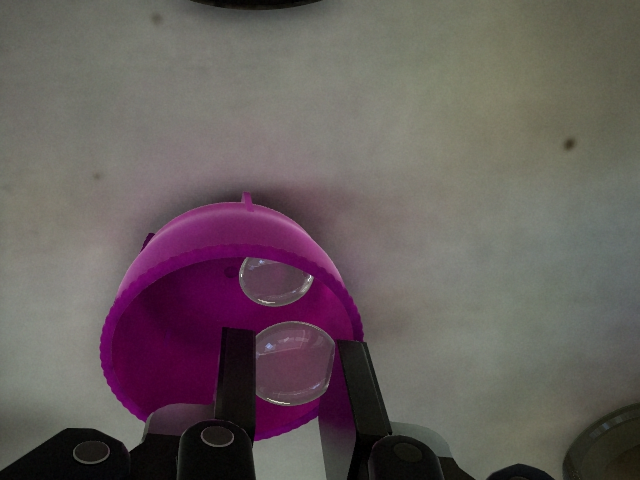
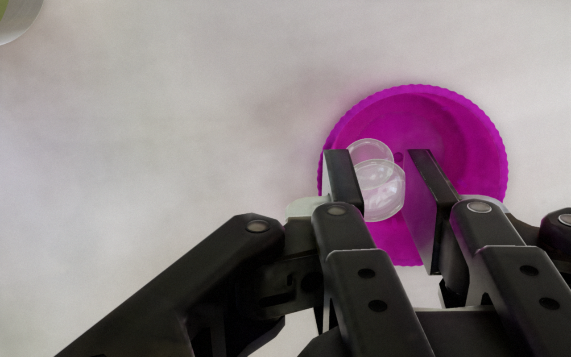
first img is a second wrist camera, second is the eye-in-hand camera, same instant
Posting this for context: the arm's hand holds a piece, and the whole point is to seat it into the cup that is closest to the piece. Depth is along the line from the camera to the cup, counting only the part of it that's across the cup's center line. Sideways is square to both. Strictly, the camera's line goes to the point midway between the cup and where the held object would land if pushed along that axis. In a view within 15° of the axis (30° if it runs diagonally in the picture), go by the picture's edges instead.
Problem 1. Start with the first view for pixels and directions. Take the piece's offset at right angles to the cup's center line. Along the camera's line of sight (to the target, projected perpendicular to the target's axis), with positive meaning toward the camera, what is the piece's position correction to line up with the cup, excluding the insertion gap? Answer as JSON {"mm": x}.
{"mm": 0.7}

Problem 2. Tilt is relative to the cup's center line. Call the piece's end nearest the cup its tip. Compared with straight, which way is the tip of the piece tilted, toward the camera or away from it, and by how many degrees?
Away from the camera, 11°

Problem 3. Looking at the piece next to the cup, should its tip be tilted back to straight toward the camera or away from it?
Its tip should be tilted back toward the camera.

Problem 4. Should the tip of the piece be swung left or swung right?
It should be swung left.

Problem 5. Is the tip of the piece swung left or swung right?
It's swung right.

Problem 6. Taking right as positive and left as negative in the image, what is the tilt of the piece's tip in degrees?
2°

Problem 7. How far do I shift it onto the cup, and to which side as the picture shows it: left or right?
12.4 mm to the left

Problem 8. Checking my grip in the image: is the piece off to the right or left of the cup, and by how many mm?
Right, 12.4 mm

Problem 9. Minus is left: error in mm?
12.4 mm
